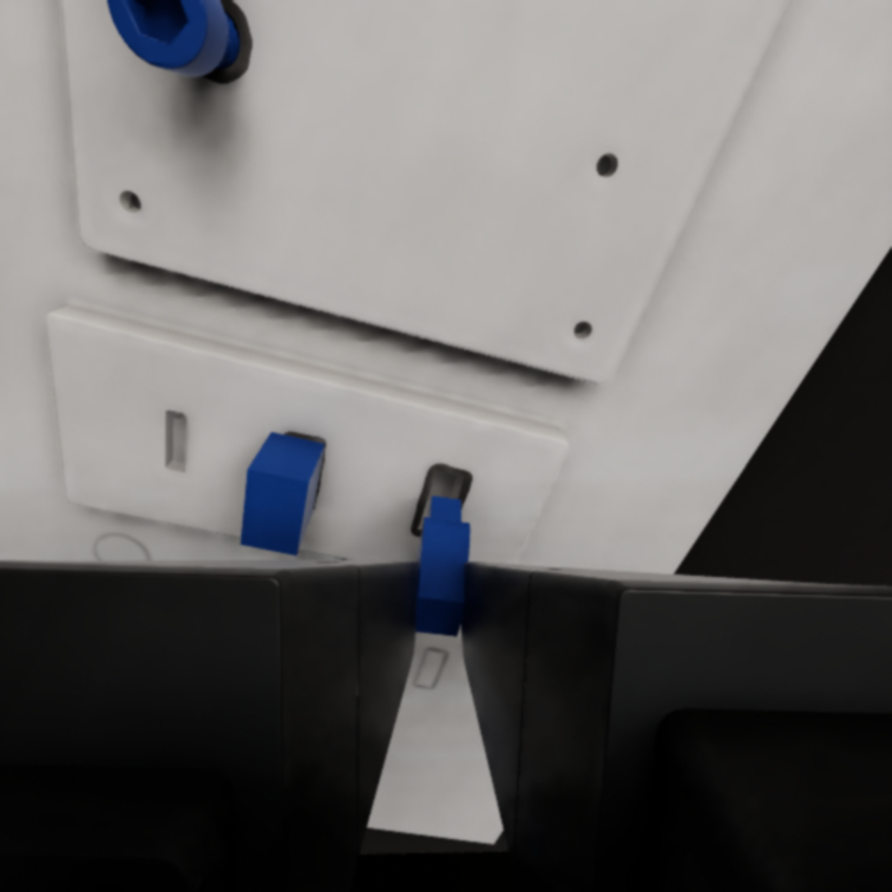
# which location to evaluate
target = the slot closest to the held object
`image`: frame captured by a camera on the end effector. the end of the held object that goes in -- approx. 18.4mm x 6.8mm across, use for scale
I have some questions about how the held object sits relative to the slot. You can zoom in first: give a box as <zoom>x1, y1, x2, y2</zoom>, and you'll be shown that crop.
<zoom>340, 450, 590, 700</zoom>
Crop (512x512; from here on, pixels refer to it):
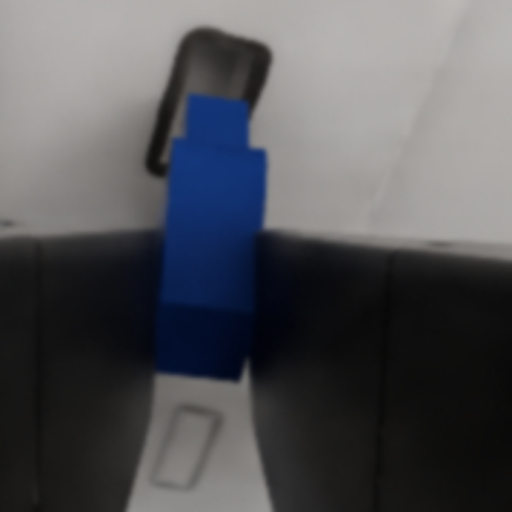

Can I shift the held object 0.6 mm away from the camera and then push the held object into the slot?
Not yet. That move goes the wrong way. Turn the held object 6° clockwise, as seen from its back end. Shift the held object 0.6 mm toward the camera. Then guide it straight in.

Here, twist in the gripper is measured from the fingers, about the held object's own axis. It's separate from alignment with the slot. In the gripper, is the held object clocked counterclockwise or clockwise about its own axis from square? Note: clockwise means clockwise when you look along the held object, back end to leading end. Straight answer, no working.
clockwise

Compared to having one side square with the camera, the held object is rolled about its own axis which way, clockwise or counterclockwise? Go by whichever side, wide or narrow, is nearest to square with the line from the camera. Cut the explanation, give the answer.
clockwise
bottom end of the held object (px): (204, 160)
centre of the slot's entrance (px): (206, 112)
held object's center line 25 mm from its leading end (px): (201, 330)
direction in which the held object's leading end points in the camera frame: [0.00, -0.51, 0.86]
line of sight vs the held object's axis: 40°
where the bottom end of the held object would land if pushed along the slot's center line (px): (205, 115)
